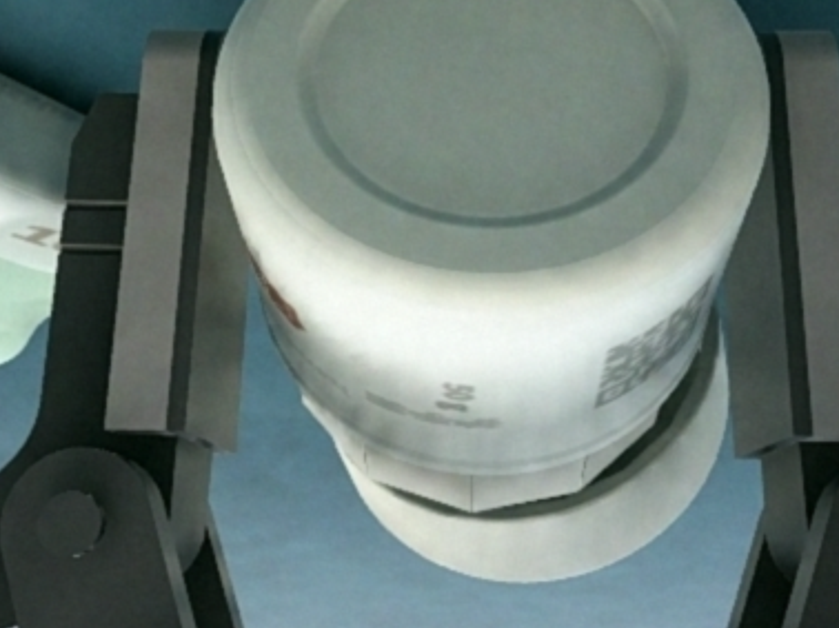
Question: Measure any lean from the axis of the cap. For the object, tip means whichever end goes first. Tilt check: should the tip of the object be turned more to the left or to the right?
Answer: right
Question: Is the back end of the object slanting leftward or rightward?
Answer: It slants rightward.
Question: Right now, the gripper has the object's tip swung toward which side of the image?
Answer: Left
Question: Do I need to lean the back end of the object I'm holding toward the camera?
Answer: No.
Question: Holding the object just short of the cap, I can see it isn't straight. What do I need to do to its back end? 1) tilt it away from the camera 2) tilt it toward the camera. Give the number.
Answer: 1
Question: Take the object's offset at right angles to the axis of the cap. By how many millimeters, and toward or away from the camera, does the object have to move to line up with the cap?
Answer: 2 mm away from the camera.
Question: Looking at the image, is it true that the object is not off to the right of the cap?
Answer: Yes
